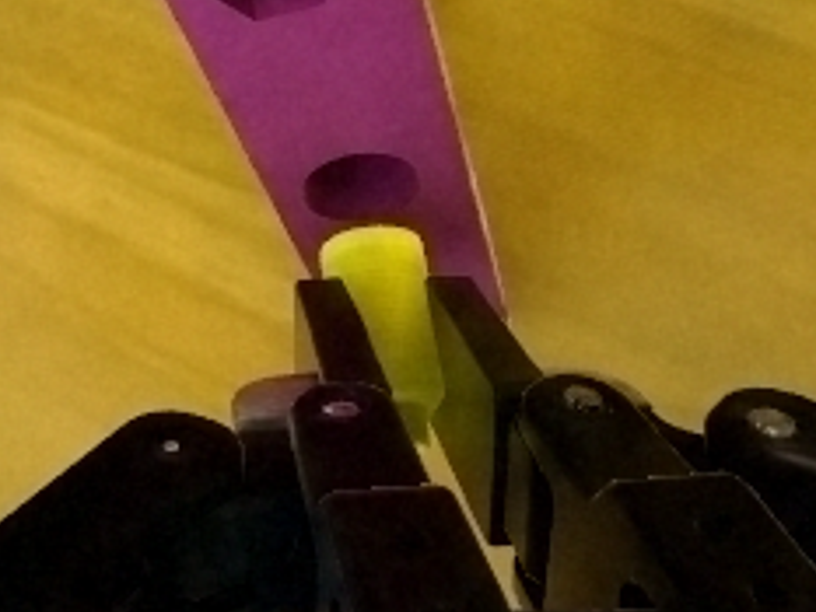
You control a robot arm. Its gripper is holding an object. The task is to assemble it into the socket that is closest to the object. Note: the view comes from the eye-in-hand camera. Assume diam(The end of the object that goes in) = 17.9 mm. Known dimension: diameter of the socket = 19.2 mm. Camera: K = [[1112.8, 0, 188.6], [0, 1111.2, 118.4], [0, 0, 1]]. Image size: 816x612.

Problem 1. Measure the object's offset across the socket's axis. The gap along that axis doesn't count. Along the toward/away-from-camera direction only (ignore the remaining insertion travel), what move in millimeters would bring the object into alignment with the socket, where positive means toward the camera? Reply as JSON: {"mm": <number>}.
{"mm": 1.6}
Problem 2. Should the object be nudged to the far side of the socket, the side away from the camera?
No
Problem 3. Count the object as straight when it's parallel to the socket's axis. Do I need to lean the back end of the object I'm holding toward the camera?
Yes.
